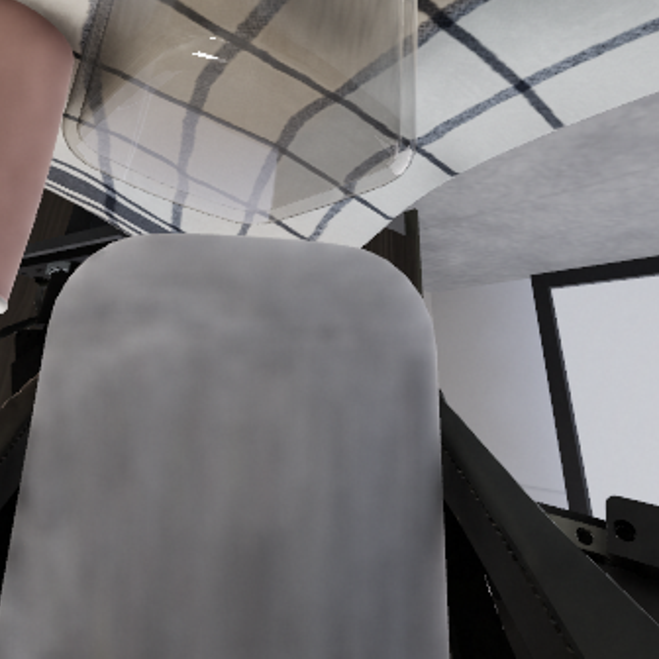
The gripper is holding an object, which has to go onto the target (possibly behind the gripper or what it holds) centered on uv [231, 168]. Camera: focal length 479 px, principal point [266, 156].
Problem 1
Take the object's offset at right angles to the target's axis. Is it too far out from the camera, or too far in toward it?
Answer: Too far out from the camera, 5.0 mm.

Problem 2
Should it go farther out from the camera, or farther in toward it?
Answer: Farther in toward the camera, 5.0 mm.

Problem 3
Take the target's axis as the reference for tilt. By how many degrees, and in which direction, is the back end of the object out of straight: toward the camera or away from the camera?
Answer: 16°, away from the camera

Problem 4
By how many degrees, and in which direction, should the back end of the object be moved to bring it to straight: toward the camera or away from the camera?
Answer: 16°, toward the camera

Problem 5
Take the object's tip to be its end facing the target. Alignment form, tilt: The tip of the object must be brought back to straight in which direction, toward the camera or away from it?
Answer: The tip must be brought back 16° away from the camera.

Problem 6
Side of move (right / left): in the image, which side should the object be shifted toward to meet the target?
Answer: Left

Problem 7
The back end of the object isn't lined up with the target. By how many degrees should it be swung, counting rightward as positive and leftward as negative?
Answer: -4°

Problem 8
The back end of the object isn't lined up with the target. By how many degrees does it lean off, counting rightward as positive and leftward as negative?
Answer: +4°
